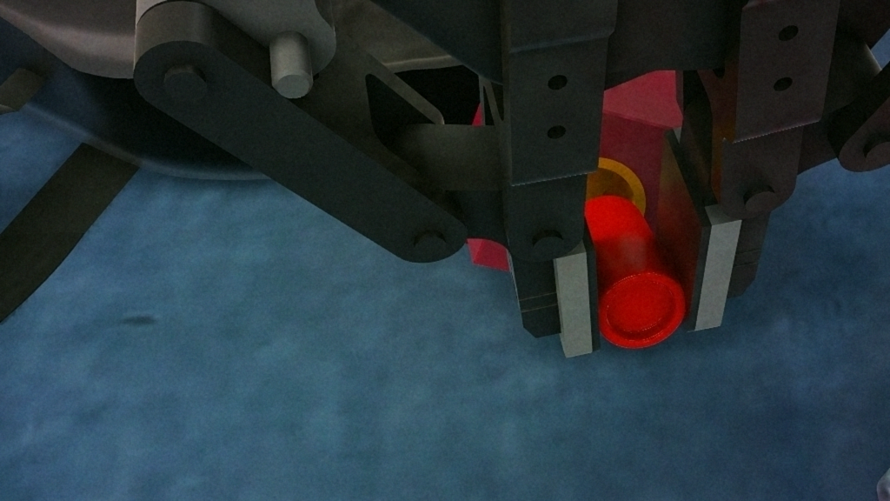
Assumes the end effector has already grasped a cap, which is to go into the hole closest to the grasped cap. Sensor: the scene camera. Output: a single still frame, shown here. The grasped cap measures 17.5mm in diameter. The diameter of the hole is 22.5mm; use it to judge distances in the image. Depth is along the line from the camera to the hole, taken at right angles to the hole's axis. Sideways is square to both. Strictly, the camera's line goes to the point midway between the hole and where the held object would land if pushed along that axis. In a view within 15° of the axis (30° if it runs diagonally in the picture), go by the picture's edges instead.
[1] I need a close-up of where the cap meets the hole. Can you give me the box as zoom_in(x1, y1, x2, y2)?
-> zoom_in(460, 100, 760, 400)
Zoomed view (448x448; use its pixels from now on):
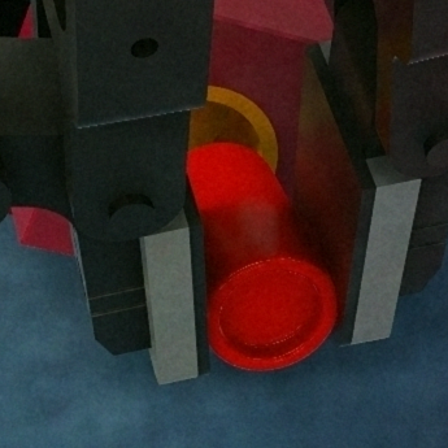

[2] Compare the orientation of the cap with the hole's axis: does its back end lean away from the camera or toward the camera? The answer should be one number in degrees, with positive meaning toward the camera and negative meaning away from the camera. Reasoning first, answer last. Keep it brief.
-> If it were straight, the cap would be seen about 35° from end-on
It's seen about 33° from end-on
Its back end leans 35 - 33 = 2° toward the camera, so its leading end points away from the camera
Answer: 2

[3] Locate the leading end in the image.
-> [215, 194]

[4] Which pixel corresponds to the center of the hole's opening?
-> [187, 167]

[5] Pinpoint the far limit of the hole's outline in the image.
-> [213, 222]

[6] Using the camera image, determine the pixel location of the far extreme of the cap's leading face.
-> [235, 240]

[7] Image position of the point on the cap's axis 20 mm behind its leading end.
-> [249, 269]

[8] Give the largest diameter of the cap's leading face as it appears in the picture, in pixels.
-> 122

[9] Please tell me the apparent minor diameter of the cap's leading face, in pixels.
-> 101

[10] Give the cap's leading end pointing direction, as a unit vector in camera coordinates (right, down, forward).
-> [-0.09, -0.51, 0.85]

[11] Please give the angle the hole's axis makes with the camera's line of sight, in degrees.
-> 34

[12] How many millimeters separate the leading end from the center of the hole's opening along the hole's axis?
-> 9.0 mm

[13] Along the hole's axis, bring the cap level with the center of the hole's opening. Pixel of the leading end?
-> [200, 162]
